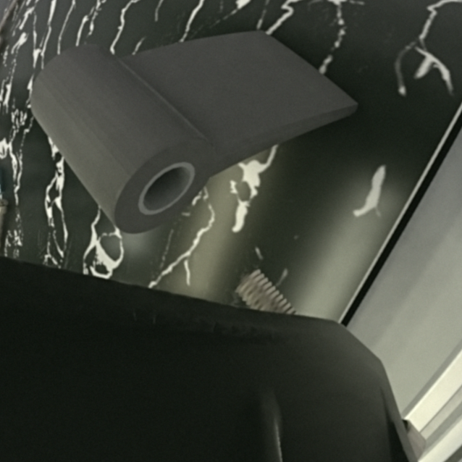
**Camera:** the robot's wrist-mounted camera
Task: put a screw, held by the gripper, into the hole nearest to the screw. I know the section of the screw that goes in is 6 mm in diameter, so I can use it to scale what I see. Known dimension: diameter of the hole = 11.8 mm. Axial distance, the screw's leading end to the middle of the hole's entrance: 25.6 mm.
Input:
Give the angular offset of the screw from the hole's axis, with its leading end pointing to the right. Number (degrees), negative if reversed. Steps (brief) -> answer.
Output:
Leading end at [245, 278]
10 mm back along its center line: [282, 319]
If it were straight, that would be at [281, 319]
The difference has a component of 0.9 px to the right
At about 5.57 px/mm, that's 0.9 / 5.57 = 0.2 mm
Its back end leans asin(0.2 / 10) = 1° that way, so its leading end points to the left
Final answer: -1
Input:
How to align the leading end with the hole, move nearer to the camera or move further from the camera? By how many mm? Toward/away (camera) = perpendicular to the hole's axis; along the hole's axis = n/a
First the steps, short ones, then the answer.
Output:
Leading end at [245, 278], hole at [167, 189]
Gap along the axis ≈ 25.6 mm
Pushed straight in, it lands at [164, 187]
Its miss has a component of 3.7 px nearer to the camera
Scale that way ≈ 2.41 px/mm
Offset = 3.7 / 2.41 = 1.5 mm
Final answer: further, 1.5 mm
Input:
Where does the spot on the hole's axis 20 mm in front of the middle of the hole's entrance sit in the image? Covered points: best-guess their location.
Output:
[228, 257]
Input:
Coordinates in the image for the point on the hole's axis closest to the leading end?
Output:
[247, 279]
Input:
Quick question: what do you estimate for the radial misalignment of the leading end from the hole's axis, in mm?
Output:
1.5 mm
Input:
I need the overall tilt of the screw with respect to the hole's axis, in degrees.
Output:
1°
